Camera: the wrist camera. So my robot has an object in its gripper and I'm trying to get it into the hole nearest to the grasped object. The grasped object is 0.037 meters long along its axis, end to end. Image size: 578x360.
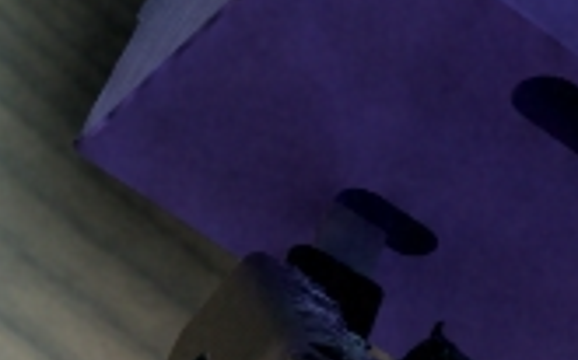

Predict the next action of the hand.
Tilt the object's tail end 2 degrees right and 10 degrees to the near side, pivoting on its leading end. Move the object 3.1 mm right. Then slide it straight in.
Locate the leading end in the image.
[357, 219]
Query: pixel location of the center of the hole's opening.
[385, 222]
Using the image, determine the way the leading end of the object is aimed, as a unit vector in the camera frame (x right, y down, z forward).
[0.40, -0.79, 0.46]
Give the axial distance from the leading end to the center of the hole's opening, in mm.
0.6 mm
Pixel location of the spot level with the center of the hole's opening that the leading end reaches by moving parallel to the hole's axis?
[359, 214]
